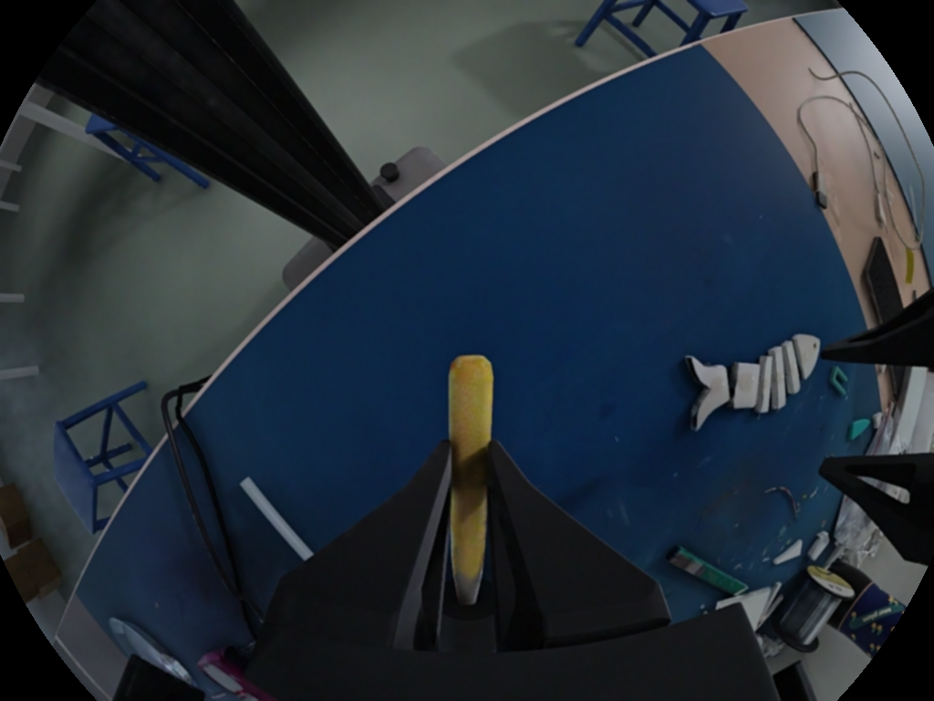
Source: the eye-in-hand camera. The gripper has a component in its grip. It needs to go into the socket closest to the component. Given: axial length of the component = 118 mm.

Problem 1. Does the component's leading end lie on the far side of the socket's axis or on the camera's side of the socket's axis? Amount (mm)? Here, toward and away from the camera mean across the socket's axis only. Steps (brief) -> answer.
Leading end at (467, 601), socket at (468, 597)
Gap along the axis ≈ 1.6 mm
Pushed straight in, it lands at (466, 603)
Its miss has a component of 6.4 px towards the camera
Scale that way ≈ 1.37 px/mm
Offset = 6.4 / 1.37 = 4.7 mm
=> 4.7 mm to the camera's side
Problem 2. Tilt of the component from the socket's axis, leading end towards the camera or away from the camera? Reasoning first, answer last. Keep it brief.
If it were straight, the component would be seen about 46° from end-on
It's seen about 33° from end-on
Its back end leans 46 - 33 = 13° towards the camera, so its leading end points away from the camera
=> away
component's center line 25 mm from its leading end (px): (467, 570)
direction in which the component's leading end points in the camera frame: [-0.01, 0.96, 0.27]
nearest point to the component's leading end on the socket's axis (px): (468, 595)
